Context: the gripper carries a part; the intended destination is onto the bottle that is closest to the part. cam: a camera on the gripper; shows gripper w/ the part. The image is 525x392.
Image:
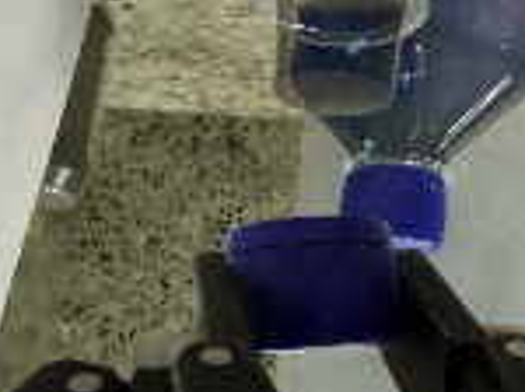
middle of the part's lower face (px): (305, 228)
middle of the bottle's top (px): (332, 94)
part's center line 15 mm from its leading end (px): (312, 311)
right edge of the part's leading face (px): (388, 223)
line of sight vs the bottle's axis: 67.6°
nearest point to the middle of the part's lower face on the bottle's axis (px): (319, 234)
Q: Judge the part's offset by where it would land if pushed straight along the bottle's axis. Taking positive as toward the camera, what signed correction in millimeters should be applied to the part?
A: -3.7 mm
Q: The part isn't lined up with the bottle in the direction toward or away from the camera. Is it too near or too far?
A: Too near
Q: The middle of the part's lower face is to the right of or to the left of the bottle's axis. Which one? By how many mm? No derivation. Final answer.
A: left, 2.5 mm
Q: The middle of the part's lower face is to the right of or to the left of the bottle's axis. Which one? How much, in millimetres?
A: left, 2.5 mm
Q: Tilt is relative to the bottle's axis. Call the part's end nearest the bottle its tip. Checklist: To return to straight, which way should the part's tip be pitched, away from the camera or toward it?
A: The tip should be pitched 5.6° away from the camera.
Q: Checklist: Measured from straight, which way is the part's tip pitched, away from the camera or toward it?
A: The tip is pitched 5.6° toward the camera.
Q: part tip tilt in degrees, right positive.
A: -9.8
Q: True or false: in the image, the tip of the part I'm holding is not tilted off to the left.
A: False
